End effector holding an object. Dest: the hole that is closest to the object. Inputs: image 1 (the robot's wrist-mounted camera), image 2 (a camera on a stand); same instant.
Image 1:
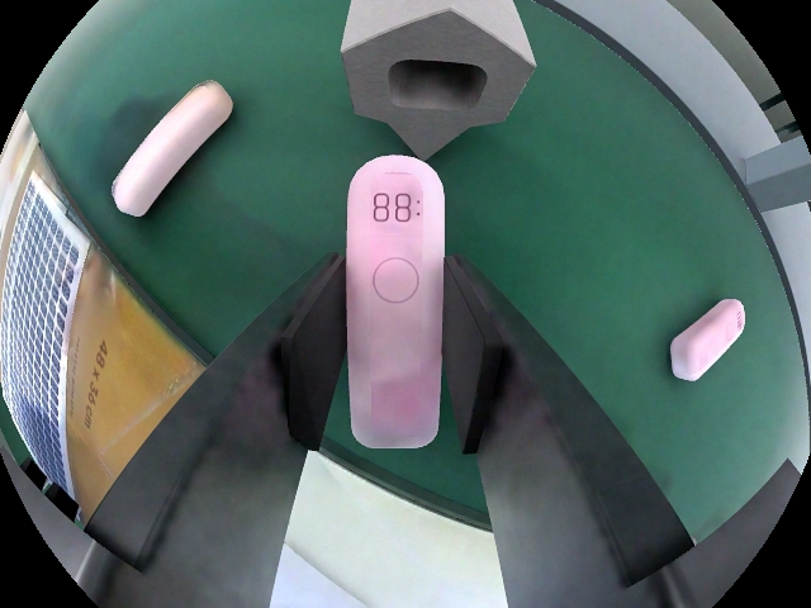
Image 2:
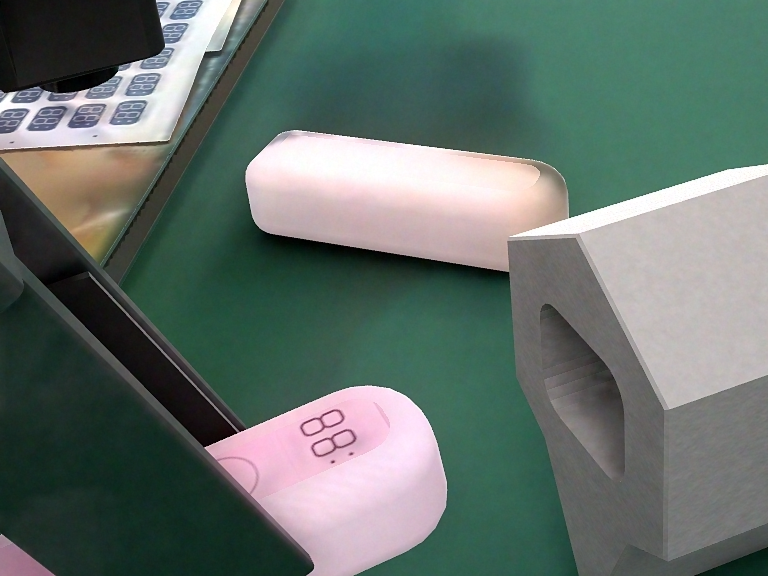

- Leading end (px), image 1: (396, 162)
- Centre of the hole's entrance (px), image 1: (436, 87)
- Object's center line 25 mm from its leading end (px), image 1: (395, 234)
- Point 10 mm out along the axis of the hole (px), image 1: (437, 108)
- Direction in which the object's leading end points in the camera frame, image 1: [0.01, -0.99, -0.11]
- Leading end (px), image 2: (433, 442)
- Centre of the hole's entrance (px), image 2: (580, 391)
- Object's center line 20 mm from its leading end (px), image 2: (337, 485)
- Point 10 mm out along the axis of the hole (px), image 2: (531, 408)
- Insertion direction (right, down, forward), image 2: [0.93, -0.29, 0.25]
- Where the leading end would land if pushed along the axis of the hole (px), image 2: (551, 402)
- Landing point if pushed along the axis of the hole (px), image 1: (397, 105)
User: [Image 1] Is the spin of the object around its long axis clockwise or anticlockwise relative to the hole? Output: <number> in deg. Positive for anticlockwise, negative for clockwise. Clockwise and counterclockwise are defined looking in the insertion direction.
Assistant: -2
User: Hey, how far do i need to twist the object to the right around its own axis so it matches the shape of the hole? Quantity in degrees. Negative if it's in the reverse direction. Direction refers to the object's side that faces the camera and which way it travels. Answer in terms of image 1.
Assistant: -2
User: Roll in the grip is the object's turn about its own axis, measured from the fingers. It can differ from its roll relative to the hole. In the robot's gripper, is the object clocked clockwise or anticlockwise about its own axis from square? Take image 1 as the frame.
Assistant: Clockwise
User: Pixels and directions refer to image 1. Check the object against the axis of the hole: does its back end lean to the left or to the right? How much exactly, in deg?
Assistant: 0°
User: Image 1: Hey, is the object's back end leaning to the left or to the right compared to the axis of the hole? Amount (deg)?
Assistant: 0°
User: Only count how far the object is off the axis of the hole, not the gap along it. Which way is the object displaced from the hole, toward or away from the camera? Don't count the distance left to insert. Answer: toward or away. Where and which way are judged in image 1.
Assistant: away
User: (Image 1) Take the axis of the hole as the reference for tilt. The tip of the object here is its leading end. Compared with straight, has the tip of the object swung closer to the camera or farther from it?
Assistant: closer
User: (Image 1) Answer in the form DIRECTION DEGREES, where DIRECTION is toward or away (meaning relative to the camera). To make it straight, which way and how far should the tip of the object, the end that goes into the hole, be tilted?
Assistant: away 6
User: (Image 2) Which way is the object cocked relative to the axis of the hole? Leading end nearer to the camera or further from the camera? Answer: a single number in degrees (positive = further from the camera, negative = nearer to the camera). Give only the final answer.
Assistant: -4
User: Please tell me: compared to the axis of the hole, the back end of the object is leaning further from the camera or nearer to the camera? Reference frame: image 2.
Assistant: Further
